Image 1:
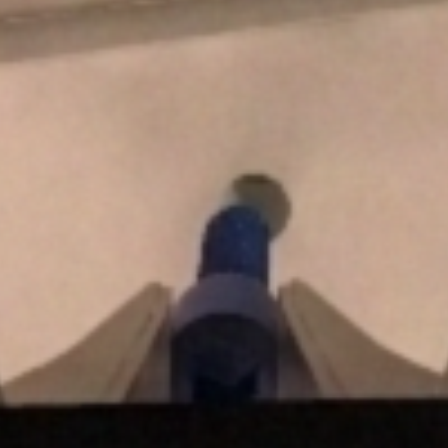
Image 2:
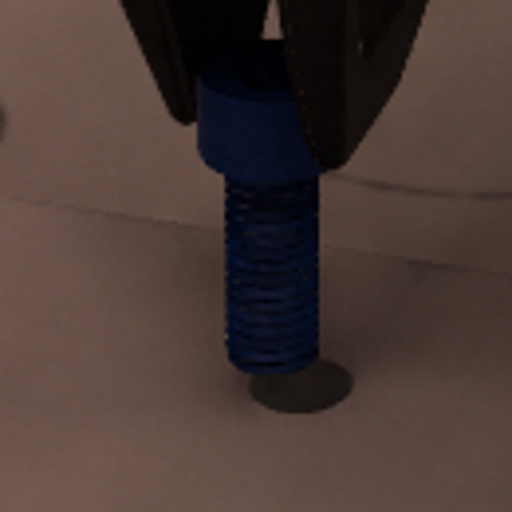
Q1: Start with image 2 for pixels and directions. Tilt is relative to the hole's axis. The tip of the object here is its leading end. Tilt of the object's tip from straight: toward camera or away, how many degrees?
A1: Toward, 3.8°

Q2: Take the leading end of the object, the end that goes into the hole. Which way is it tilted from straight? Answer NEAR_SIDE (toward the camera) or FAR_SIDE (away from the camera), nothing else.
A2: NEAR_SIDE

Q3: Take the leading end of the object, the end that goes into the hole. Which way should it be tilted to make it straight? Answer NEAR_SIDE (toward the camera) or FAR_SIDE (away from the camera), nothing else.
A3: FAR_SIDE

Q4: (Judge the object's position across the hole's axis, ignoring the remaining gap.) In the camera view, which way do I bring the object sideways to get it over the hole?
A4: To the right

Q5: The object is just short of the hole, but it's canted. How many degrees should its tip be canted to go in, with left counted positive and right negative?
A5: -2.9°

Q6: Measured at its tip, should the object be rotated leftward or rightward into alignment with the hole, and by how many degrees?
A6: Rightward, 2.9°

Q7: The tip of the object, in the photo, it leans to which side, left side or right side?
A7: left
